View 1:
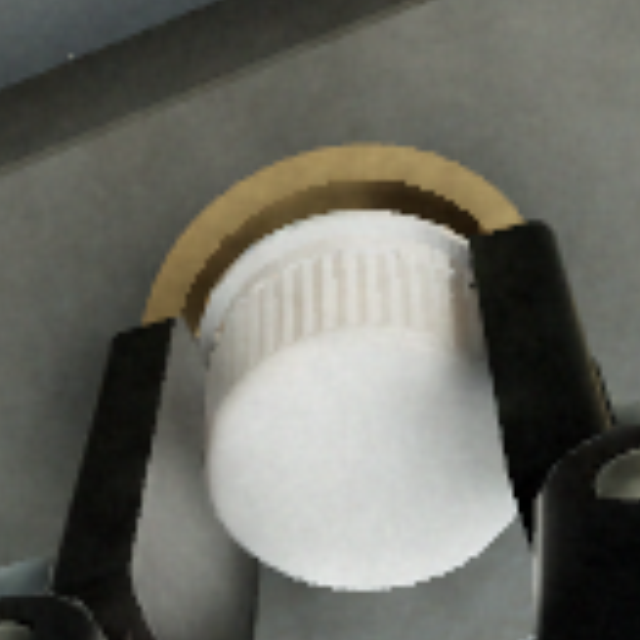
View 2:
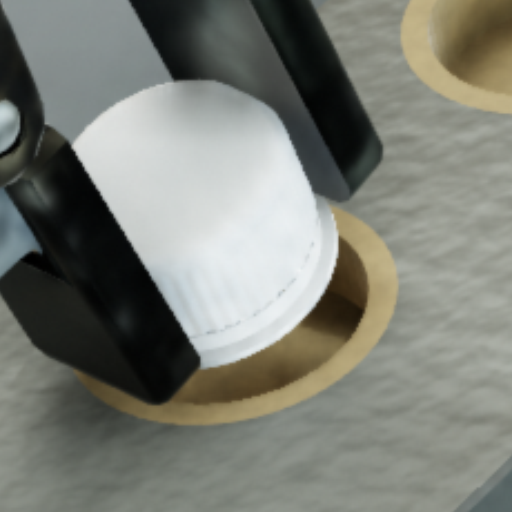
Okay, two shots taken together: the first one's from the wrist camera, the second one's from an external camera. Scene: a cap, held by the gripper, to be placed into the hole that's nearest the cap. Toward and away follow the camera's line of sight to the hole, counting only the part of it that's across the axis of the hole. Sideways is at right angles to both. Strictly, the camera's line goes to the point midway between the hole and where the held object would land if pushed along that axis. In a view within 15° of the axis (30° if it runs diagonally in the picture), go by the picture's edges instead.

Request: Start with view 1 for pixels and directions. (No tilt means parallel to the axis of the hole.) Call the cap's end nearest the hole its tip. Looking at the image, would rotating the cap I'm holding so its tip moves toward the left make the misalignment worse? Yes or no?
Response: No

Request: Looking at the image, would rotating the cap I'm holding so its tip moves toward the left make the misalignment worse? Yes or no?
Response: No

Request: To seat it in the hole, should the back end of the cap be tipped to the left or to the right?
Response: right

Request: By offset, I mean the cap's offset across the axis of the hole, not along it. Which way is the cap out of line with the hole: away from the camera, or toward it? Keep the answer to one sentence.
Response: It is out of line toward the camera.

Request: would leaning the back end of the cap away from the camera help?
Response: no

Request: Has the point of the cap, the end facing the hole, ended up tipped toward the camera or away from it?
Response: Toward the camera

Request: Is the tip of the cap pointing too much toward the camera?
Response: Yes
